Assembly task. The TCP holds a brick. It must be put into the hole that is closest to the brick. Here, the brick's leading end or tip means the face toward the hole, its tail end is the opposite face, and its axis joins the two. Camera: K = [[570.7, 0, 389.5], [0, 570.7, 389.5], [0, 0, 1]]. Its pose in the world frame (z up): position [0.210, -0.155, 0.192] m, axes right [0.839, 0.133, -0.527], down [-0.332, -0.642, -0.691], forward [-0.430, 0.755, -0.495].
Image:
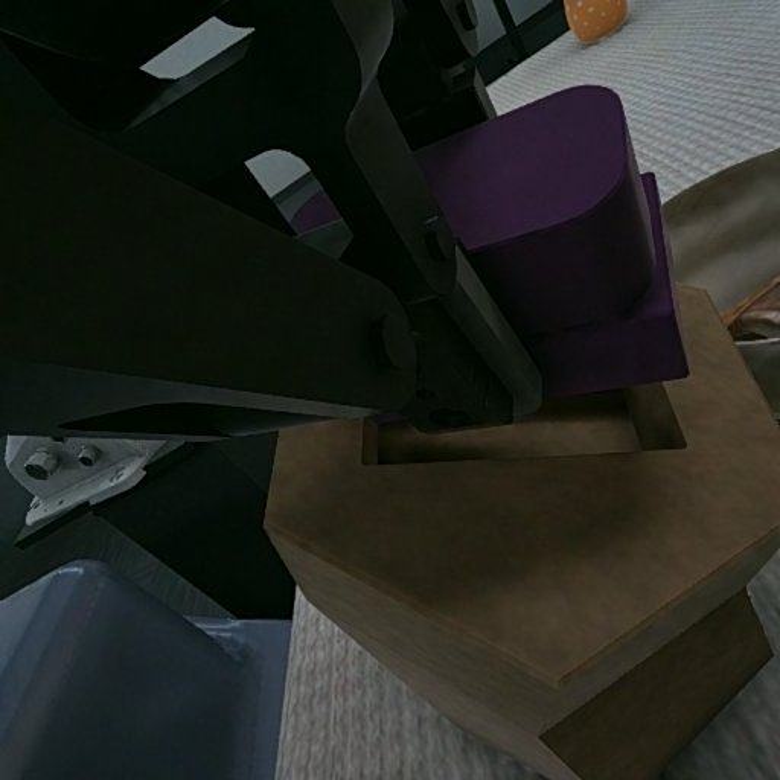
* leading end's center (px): (511, 338)
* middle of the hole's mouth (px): (509, 392)
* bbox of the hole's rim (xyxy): [360, 328, 688, 466]
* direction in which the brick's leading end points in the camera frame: [0.50, 0.48, 0.72]
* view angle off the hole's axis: 40°
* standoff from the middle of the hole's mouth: 17.7 mm
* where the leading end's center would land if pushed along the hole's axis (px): (507, 394)
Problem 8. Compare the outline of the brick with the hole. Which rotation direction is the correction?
Counterclockwise
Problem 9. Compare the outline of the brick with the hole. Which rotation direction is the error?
Clockwise
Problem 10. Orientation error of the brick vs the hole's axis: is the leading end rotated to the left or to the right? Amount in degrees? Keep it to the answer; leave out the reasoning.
22° right
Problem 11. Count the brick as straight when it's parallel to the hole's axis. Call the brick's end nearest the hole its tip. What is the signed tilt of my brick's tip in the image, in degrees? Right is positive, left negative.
22°
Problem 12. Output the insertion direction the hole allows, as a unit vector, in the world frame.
[-0.44, 0.17, -0.88]
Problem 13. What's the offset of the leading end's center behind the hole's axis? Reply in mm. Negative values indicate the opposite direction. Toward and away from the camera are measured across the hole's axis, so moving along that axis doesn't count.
-0.4
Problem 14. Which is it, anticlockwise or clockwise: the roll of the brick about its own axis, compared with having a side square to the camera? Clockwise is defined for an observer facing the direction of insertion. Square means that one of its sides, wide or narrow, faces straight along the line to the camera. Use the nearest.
clockwise
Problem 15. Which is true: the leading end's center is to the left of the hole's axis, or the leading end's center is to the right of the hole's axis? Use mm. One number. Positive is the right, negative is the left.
-0.5
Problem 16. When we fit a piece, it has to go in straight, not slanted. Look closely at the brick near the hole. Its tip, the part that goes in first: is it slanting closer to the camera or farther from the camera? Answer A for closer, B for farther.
B
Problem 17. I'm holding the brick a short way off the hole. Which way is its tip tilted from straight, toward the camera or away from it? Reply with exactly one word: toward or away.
away
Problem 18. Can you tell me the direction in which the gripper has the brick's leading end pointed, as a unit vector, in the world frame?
[-0.04, 0.30, -0.95]
